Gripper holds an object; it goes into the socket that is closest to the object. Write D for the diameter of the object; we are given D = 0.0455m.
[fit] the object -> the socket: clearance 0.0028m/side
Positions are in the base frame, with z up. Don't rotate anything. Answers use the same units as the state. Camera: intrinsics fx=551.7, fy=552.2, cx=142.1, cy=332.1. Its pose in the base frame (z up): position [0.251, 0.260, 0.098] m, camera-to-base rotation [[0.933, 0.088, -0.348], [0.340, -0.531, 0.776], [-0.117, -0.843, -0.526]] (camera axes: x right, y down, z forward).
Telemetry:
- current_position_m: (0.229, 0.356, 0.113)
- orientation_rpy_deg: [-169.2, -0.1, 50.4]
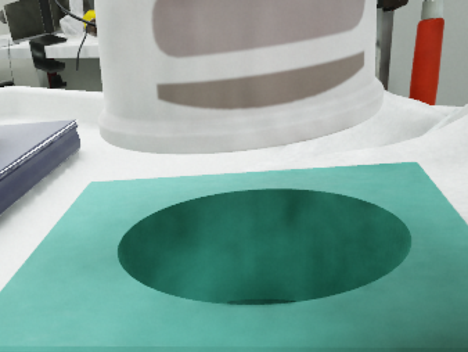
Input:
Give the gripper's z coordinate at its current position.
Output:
0.113 m
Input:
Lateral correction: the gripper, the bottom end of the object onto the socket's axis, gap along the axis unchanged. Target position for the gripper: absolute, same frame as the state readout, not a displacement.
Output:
(0.233, 0.354, 0.113)
